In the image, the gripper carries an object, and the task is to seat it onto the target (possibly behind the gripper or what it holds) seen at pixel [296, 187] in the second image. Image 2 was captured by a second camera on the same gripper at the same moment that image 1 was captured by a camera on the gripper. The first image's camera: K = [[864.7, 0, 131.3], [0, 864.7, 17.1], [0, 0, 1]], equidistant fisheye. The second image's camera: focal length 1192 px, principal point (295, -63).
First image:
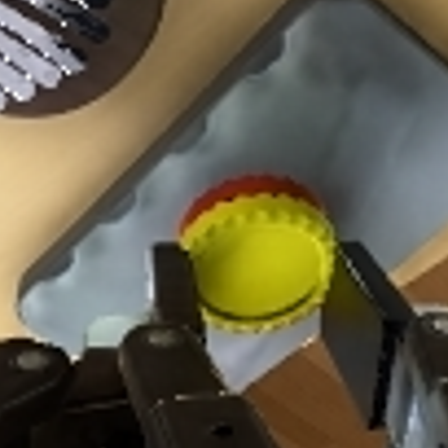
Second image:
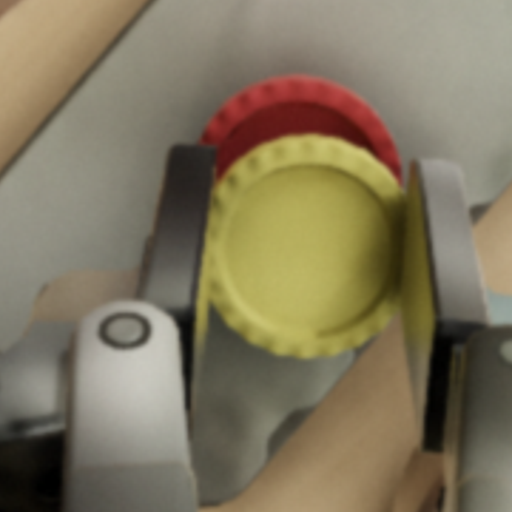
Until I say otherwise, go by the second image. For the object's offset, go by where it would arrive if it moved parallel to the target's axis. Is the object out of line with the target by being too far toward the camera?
No
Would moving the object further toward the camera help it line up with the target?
Yes
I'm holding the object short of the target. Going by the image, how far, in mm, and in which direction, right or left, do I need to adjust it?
0.8 mm, left
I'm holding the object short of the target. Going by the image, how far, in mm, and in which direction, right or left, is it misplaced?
0.8 mm, right
